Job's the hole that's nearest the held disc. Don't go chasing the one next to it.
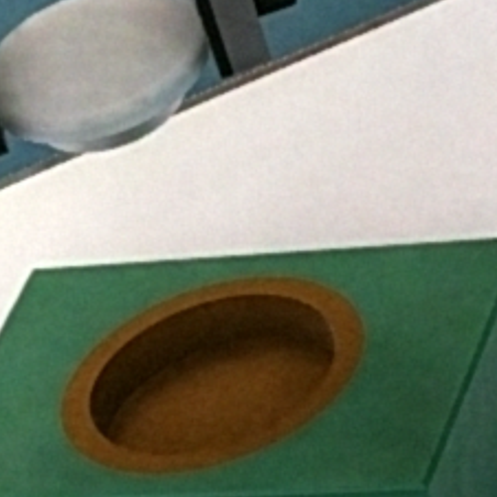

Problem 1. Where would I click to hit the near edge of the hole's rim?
(237, 440)
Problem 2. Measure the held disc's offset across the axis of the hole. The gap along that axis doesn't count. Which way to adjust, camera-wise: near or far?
Near.
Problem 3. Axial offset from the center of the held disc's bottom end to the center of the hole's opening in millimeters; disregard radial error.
33 mm
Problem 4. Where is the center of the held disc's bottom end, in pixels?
(111, 105)
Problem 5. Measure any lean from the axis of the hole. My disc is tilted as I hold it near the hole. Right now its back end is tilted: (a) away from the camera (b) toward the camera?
b
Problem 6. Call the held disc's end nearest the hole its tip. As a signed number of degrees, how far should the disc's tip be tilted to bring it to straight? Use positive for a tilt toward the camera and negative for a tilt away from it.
+3°
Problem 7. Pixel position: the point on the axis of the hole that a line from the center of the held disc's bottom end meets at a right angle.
(131, 159)
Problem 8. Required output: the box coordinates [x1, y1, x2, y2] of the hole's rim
[89, 294, 335, 454]
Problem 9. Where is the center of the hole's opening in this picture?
(211, 372)
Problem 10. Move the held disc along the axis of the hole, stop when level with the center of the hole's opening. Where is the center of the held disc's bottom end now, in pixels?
(189, 316)
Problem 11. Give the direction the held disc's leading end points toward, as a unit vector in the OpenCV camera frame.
[0.28, 0.77, 0.58]
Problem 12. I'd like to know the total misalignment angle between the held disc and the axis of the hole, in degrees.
4°
